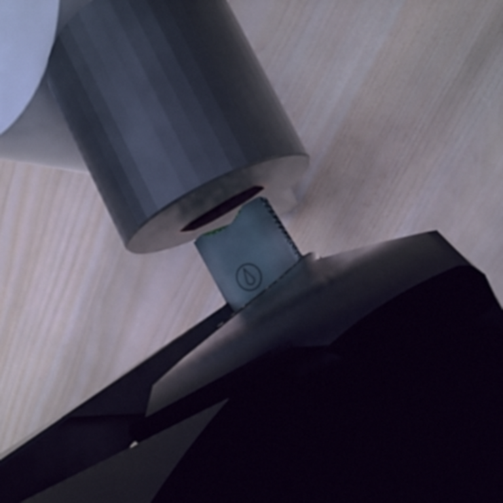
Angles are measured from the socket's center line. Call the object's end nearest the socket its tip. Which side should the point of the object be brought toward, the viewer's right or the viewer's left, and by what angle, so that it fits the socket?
The viewer's right, 3°

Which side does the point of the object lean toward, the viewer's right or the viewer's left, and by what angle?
The viewer's left, 3°

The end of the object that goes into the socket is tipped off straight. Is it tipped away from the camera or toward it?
away

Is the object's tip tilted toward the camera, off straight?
No.

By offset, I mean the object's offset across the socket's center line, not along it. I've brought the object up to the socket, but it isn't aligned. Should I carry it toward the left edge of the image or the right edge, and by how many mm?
The left edge, 0.7 mm

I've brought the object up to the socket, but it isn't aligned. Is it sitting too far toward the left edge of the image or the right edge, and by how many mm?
The right edge, 0.7 mm
